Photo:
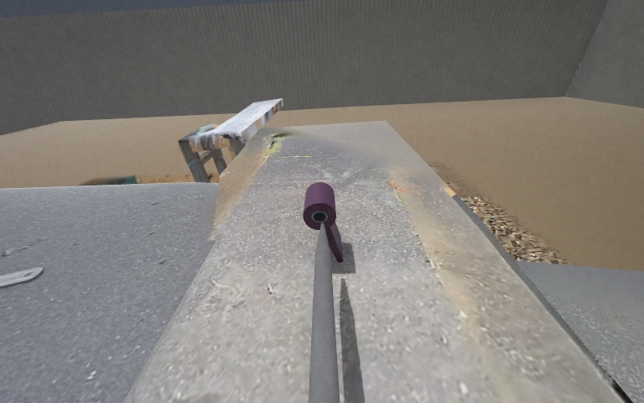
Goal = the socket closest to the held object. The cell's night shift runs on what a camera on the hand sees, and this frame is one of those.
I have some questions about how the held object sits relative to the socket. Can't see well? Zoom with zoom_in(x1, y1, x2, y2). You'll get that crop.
zoom_in(270, 180, 370, 280)
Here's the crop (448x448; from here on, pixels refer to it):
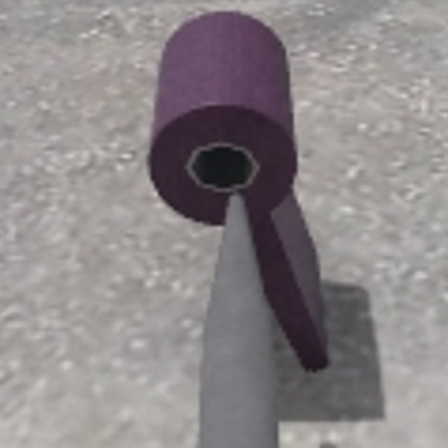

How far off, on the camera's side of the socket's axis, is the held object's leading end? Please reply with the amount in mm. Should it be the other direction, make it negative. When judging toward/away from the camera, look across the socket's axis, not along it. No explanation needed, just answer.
-1.7
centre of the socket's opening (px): x=222, y=167
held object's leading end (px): x=236, y=199
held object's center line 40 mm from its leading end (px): x=237, y=432
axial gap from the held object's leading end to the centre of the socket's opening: 5.2 mm
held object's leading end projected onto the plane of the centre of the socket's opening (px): x=236, y=177
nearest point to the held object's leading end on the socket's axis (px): x=222, y=189
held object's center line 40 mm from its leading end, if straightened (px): x=237, y=430
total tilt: 0 degrees
